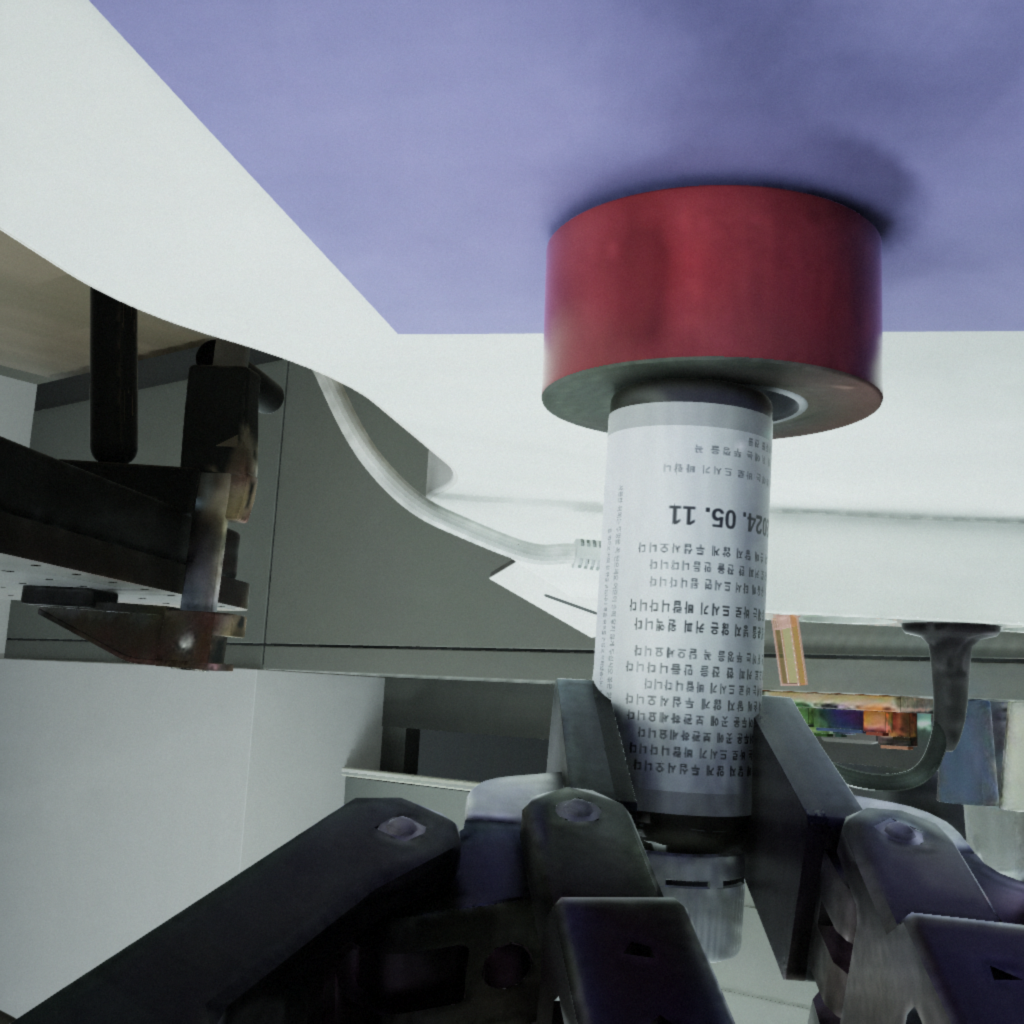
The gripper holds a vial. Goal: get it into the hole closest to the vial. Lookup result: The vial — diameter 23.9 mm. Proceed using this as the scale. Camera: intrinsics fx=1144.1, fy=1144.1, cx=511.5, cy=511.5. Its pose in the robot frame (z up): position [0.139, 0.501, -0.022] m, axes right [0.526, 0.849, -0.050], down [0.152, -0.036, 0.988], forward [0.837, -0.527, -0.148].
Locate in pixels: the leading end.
(691, 395)
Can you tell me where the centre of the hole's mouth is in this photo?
(708, 407)
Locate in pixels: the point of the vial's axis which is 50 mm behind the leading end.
(673, 739)
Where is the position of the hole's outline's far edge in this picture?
(707, 427)
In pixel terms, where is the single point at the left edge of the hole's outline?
(621, 406)
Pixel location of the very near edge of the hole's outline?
(709, 384)
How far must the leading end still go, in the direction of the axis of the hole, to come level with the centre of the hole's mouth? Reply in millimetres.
1 mm
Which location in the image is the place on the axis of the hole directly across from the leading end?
(708, 410)
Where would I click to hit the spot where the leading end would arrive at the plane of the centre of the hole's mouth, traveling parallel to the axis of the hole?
(691, 392)
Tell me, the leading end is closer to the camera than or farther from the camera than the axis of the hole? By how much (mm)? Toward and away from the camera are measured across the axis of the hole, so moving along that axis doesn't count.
Closer, 9 mm
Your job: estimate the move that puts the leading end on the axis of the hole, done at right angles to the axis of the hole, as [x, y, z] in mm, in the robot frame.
[9.5, -1.1, 0.0]
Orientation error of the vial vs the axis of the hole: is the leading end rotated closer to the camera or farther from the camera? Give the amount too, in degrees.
Closer, 1°
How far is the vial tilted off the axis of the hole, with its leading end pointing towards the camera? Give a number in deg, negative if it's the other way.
1
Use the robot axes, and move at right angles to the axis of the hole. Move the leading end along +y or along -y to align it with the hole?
-y
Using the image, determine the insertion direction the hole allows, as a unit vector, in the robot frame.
[0.00, 0.00, -1.00]
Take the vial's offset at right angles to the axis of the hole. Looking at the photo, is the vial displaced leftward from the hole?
Yes
